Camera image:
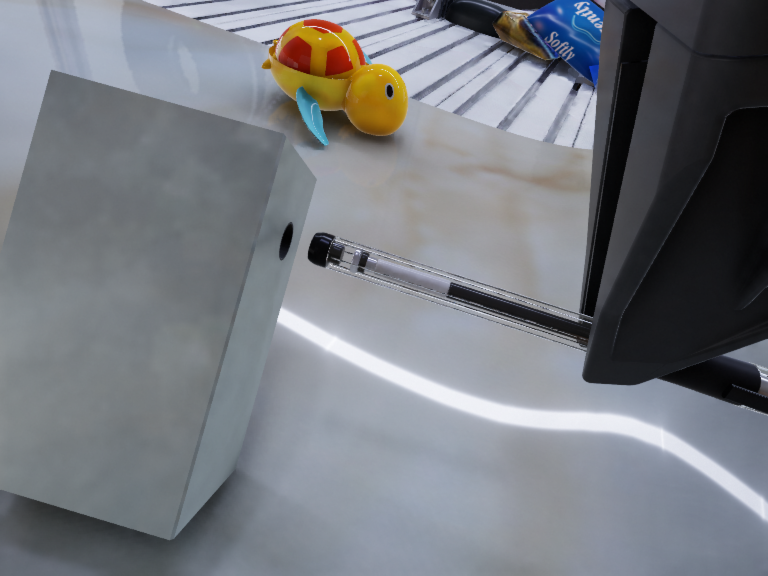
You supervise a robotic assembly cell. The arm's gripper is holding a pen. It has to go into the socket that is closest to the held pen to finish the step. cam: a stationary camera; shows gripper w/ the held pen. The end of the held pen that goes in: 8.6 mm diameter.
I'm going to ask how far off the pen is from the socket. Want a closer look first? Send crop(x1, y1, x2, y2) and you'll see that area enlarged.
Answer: crop(220, 130, 450, 360)
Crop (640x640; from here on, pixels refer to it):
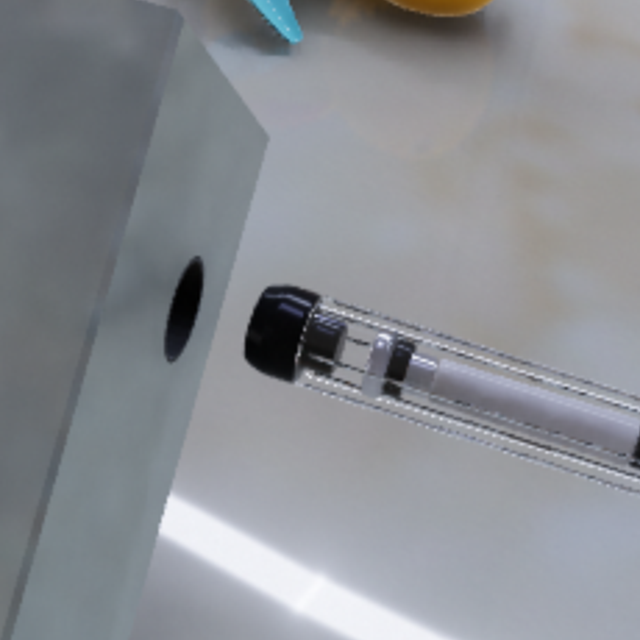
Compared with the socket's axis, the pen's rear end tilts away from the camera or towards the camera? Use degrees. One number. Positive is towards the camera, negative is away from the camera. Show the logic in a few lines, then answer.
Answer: If it were straight, the pen would be seen about 78° from end-on
It's seen about 78° from end-on
Its rear end leans 78 - 78 = 0°
So: 0
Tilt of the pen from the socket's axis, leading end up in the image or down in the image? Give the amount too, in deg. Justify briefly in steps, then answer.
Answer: Leading end at (256, 323)
30 mm back along its center line: (570, 423)
If it were straight, that would be at (574, 412)
The difference has a component of 11.9 px down in the image
At about 11.06 px/mm, that's 11.9 / 11.06 = 1.1 mm
Its rear end leans asin(1.1 / 30) = 2° that way, so its leading end points up in the image
So: 2° up
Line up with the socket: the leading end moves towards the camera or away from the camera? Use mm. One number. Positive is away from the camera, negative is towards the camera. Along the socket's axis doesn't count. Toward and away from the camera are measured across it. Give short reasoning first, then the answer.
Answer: Leading end at (256, 323), socket at (184, 309)
Gap along the axis ≈ 7.3 mm
Pushed straight in, it lands at (179, 301)
Its miss has a component of 7.0 px towards the camera
Scale that way ≈ 2.86 px/mm
Offset = 7.0 / 2.86 = 2.4 mm
So: 2.4
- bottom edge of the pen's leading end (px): (243, 366)
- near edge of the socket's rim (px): (171, 306)
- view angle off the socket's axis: 75°
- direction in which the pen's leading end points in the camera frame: [-0.95, -0.31, 0.04]
